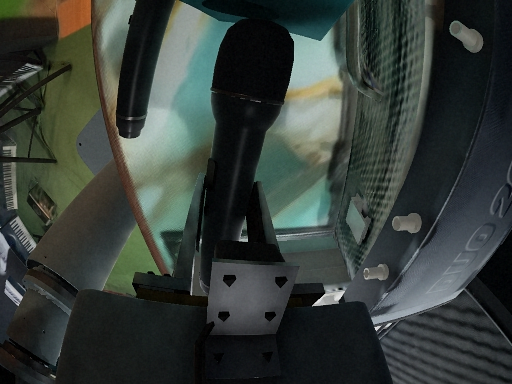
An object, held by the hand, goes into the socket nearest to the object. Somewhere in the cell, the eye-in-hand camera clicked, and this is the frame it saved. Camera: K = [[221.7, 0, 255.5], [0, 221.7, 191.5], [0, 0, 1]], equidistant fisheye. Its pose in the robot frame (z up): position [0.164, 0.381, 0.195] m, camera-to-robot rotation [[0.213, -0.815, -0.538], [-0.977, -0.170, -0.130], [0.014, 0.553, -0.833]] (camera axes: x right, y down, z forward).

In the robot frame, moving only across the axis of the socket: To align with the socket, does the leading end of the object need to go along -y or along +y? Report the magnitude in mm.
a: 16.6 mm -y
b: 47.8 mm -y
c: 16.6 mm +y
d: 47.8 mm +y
c
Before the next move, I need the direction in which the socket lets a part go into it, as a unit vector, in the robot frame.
[1.00, 0.00, 0.00]
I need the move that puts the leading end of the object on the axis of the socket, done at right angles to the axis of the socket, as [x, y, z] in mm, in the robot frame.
[0.0, 16.6, 0.4]
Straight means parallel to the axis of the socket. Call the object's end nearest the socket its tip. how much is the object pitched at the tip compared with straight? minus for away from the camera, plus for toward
-5°
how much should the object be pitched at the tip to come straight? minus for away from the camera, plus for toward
+5°
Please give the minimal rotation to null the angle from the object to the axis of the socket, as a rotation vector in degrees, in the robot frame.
[0, -5, 0]
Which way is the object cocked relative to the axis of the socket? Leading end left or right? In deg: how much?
0°
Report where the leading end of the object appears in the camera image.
(264, 22)
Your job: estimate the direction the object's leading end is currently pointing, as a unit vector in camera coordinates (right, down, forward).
[0.21, -0.86, -0.47]
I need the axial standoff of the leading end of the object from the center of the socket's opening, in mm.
5.6
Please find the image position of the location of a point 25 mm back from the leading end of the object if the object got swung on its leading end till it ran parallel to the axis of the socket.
(255, 57)
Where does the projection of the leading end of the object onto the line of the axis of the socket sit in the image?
(238, 17)
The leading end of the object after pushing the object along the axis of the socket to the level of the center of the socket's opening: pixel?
(266, 14)
